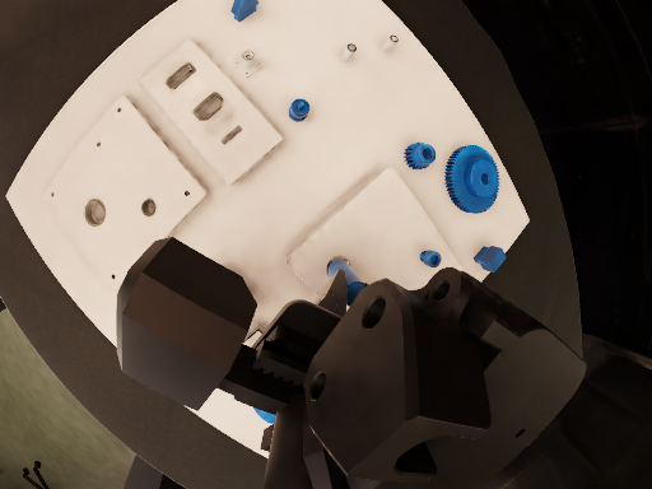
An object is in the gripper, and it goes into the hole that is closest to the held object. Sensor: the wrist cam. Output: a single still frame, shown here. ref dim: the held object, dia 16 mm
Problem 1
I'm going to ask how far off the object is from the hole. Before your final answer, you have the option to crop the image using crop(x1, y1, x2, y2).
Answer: crop(290, 210, 420, 340)
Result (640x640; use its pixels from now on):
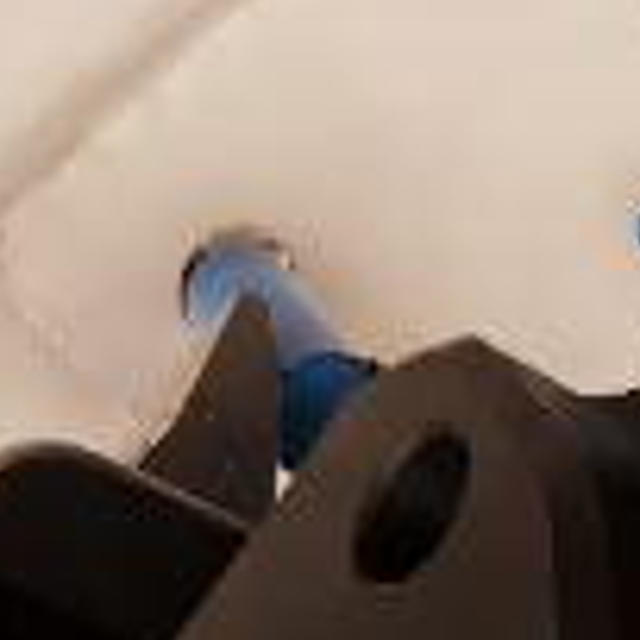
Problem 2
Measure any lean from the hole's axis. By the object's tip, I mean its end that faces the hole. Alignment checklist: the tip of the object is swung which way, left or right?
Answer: right
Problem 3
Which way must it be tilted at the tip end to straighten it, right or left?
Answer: left
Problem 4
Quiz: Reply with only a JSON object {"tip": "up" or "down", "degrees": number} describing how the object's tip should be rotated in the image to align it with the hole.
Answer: {"tip": "down", "degrees": 3}
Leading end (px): (238, 294)
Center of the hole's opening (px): (237, 288)
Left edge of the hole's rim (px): (179, 291)
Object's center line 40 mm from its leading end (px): (305, 391)
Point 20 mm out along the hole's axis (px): (274, 322)
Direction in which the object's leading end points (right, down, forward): [-0.16, -0.21, 0.96]
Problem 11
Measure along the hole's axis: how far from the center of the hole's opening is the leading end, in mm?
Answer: Can't tell exactly at this size: roughly 0 to 16 mm. A closer look would help.
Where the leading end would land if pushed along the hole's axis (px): (235, 292)
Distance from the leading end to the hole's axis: 0.6 mm
